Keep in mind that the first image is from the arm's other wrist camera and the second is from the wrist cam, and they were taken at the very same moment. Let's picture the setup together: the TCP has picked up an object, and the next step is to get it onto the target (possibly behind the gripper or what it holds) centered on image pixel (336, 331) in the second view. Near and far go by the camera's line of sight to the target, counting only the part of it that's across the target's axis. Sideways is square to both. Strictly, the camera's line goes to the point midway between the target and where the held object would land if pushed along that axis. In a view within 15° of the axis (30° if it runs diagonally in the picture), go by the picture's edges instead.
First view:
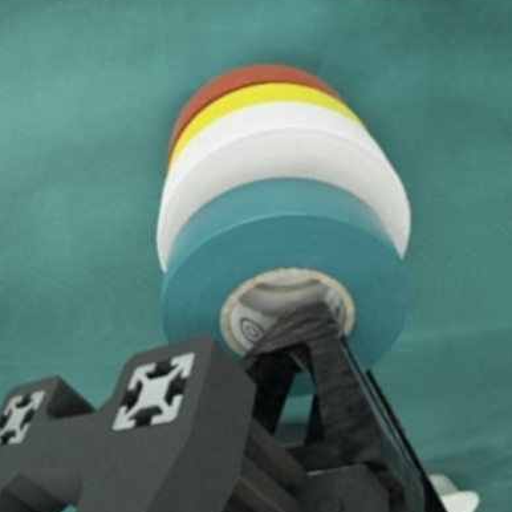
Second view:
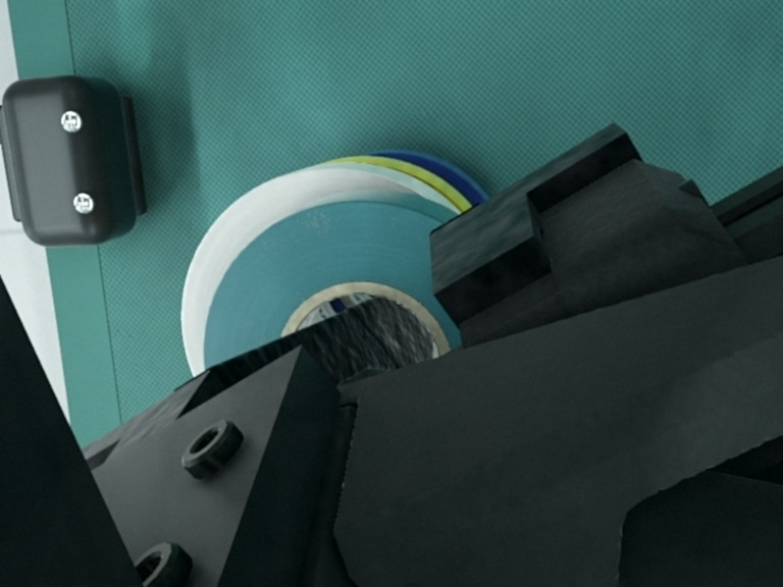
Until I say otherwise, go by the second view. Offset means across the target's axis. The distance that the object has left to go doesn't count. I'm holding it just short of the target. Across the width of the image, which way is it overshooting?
To the right.
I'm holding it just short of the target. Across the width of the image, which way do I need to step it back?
To the left.
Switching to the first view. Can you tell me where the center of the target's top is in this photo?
(287, 245)
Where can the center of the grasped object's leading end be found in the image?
(282, 278)
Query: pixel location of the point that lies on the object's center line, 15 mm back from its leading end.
(286, 312)
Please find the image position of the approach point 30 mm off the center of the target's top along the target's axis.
(301, 315)
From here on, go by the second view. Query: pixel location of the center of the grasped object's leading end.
(377, 340)
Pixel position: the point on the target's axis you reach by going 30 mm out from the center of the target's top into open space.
(309, 371)
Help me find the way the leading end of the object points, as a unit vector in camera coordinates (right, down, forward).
[0.13, -0.25, 0.96]
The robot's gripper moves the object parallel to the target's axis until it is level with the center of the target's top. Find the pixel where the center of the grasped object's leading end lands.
(378, 337)
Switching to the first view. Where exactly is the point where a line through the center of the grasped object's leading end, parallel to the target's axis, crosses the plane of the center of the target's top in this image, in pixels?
(280, 272)
